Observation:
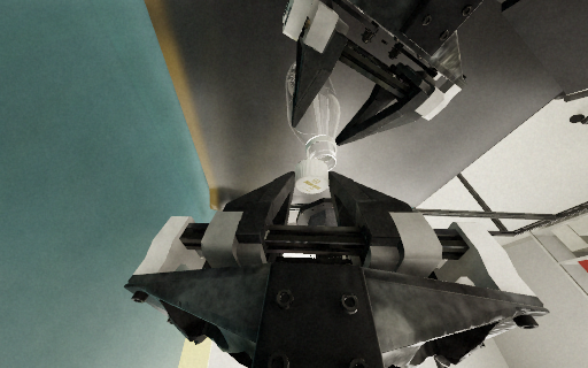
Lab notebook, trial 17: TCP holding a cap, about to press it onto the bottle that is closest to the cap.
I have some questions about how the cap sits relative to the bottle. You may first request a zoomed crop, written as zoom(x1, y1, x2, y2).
zoom(240, 130, 360, 250)
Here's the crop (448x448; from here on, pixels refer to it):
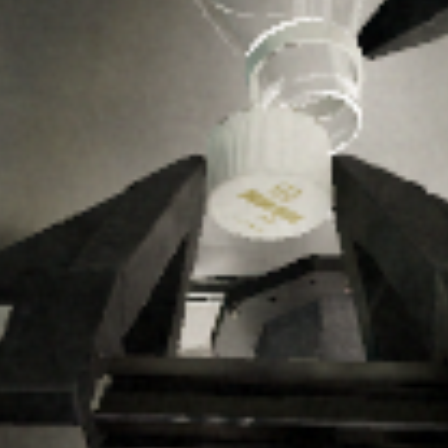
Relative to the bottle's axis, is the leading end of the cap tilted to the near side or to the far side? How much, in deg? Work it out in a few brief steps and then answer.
Leading end at (268, 146)
10 mm back along its center line: (268, 179)
If it were straight, that would be at (272, 177)
The difference has a component of 1.6 px to the far side
At about 2.69 px/mm, that's 1.6 / 2.69 = 0.6 mm
Its rear end leans asin(0.6 / 10) = 3° that way, so its leading end points to the near side
=> near side, 3°
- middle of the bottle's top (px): (314, 126)
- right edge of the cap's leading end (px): (331, 140)
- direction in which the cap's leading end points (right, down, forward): [0.05, -0.83, 0.56]
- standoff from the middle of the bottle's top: 5.0 mm
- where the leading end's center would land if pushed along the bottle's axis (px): (266, 132)
